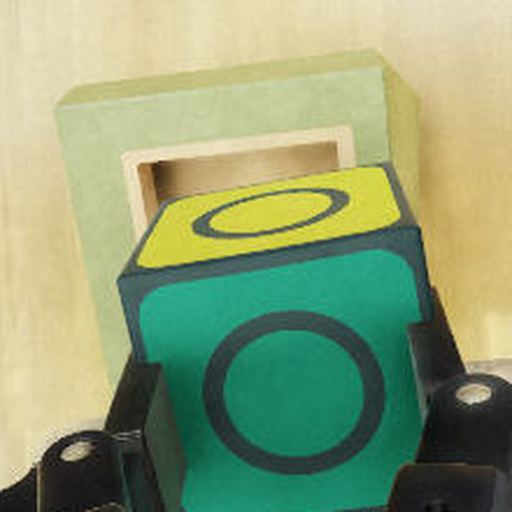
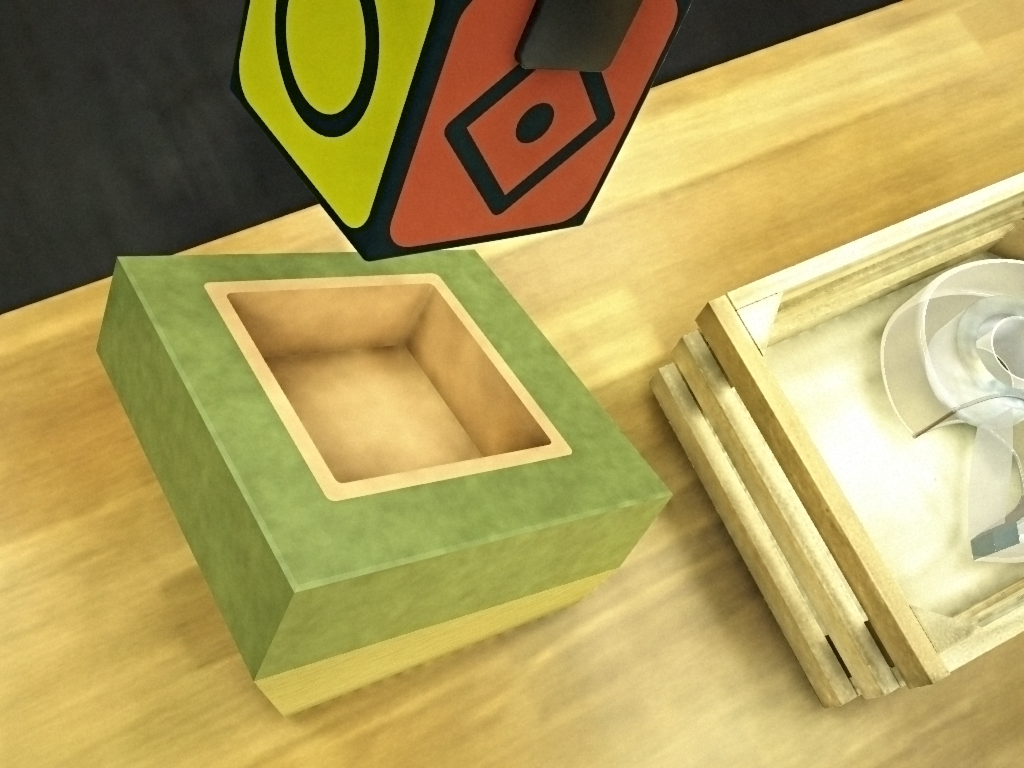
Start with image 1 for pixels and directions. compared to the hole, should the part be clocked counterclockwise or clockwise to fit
clockwise
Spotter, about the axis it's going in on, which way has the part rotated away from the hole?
Counterclockwise
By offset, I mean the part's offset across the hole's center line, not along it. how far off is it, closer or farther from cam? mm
closer, 8 mm
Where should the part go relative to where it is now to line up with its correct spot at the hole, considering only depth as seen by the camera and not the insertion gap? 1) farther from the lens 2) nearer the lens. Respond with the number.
1
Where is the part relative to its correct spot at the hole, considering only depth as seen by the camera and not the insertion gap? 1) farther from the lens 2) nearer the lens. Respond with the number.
2
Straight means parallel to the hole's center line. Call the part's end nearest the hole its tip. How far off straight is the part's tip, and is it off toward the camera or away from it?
5°, away from the camera
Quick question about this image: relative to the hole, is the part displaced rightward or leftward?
It's displaced rightward.
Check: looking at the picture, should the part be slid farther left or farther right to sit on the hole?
Farther left
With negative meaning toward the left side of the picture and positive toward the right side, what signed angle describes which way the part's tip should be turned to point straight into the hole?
-2°
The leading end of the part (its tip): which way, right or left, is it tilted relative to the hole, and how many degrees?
Right, 2°
